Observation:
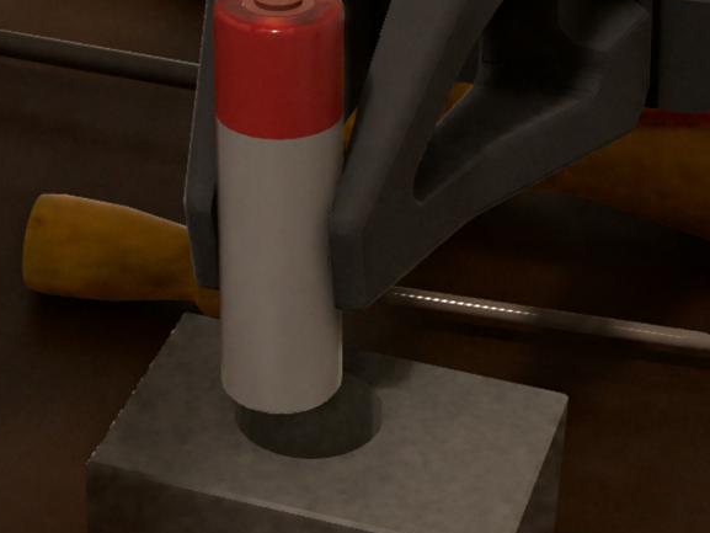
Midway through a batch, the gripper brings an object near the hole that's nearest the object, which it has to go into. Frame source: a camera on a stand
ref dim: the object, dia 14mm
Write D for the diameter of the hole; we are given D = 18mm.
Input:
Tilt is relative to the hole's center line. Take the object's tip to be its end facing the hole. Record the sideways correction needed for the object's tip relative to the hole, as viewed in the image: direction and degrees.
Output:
Left, 2°
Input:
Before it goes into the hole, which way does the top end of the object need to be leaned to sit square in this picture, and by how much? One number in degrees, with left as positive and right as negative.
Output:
-2°
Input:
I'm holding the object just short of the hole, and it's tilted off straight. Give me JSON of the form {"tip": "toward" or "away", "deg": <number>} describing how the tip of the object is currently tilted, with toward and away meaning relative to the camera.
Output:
{"tip": "toward", "deg": 4}
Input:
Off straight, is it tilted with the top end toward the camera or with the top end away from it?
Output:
Top away
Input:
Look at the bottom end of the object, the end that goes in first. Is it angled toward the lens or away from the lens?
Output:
toward
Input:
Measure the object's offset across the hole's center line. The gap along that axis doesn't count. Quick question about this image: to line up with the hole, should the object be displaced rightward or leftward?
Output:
It should be displaced rightward.
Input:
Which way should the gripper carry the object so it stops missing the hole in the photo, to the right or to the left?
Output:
It should carry it to the right.
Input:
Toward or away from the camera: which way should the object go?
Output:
Away from the camera
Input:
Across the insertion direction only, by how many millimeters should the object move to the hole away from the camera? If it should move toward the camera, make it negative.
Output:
+2.0 mm
